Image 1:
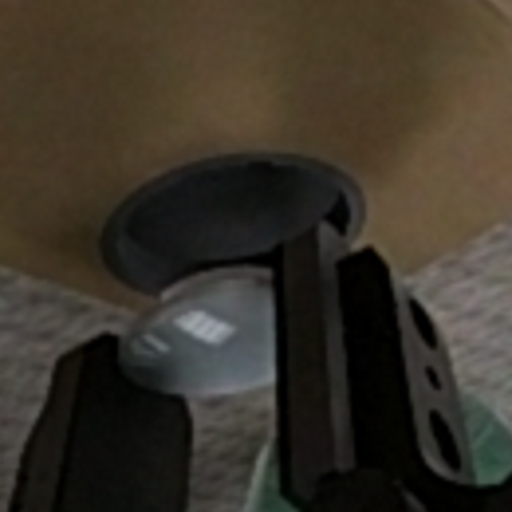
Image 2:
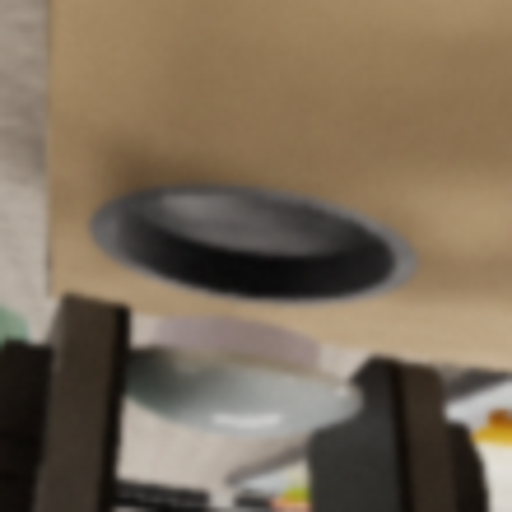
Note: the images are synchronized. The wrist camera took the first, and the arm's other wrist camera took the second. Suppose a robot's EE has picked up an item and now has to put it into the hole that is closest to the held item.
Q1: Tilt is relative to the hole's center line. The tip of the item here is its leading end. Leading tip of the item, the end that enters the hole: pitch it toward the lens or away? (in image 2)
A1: Away
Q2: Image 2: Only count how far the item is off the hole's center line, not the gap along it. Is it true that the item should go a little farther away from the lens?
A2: Yes
